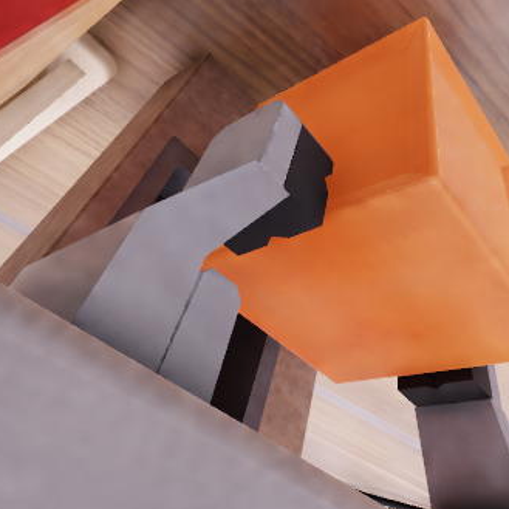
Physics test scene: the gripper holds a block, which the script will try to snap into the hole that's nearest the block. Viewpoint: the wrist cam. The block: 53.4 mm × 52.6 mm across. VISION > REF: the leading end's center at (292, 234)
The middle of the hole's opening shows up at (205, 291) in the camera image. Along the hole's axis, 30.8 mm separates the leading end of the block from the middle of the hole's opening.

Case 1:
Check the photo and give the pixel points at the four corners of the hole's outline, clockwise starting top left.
(179, 162), (289, 261), (236, 442), (59, 345)

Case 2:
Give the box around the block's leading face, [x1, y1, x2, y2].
[174, 105, 356, 386]

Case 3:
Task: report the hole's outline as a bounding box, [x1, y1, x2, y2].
[59, 162, 289, 442]

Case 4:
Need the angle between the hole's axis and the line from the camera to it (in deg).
39.6 deg

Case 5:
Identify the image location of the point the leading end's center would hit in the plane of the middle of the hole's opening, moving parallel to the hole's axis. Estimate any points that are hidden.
(214, 258)

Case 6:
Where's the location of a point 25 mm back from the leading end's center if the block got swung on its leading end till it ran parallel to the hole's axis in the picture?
(371, 209)

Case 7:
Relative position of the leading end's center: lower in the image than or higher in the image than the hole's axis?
higher

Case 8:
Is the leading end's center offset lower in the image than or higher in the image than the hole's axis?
higher

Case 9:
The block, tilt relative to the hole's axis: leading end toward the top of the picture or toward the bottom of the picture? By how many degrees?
down, 1.1 deg

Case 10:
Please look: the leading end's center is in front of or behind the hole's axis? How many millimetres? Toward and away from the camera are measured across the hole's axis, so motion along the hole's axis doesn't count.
behind, 5.1 mm

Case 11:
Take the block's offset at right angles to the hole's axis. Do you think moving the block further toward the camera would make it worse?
No
